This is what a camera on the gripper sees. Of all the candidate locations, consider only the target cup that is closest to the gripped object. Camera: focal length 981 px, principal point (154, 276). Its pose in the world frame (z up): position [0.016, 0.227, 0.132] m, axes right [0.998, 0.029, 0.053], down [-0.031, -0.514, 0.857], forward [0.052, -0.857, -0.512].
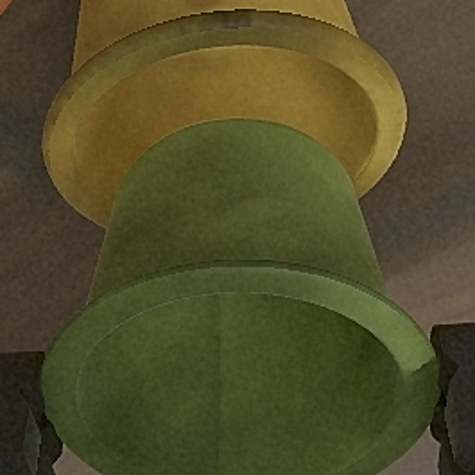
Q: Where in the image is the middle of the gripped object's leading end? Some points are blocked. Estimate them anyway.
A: (234, 210)

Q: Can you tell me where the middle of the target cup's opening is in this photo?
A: (224, 155)

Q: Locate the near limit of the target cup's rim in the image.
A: (211, 49)

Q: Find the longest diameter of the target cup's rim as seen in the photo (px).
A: 305

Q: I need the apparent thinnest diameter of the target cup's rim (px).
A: 188

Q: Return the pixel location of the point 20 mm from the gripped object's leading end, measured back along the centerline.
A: (236, 306)

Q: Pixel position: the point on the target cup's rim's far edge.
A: (233, 237)

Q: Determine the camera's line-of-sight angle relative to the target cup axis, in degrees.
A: 53

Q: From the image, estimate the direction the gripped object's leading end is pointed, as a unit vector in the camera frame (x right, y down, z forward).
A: [0.04, -0.71, 0.70]

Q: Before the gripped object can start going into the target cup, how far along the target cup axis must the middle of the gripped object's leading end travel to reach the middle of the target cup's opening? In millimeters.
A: 7.9 mm

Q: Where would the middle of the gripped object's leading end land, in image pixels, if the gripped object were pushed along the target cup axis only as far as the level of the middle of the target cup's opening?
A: (229, 169)

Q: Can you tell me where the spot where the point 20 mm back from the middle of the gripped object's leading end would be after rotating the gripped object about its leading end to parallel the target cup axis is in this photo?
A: (247, 325)

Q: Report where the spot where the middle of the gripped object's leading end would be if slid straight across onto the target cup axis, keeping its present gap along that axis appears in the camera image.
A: (229, 197)

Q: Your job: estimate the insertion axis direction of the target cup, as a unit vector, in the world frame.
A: [0.00, 0.00, -1.00]

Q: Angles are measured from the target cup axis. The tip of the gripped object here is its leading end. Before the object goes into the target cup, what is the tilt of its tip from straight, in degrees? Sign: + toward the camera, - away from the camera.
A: -14°

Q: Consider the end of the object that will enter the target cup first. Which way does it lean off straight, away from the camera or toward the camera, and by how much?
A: Away from the camera, 14°

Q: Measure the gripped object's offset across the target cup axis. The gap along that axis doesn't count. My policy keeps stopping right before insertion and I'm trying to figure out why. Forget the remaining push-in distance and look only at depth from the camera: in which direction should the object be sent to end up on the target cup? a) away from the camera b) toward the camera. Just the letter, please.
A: b

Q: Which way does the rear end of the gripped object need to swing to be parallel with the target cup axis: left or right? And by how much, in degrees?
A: 4° right

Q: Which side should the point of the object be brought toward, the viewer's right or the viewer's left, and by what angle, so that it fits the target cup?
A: The viewer's left, 4°

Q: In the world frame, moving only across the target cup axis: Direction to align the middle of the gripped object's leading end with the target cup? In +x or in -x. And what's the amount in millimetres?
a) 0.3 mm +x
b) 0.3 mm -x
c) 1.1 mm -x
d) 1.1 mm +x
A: c

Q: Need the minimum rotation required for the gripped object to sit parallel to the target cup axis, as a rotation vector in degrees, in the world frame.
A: [13, 6, 0]

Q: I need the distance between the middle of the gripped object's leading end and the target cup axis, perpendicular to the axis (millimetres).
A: 3.6
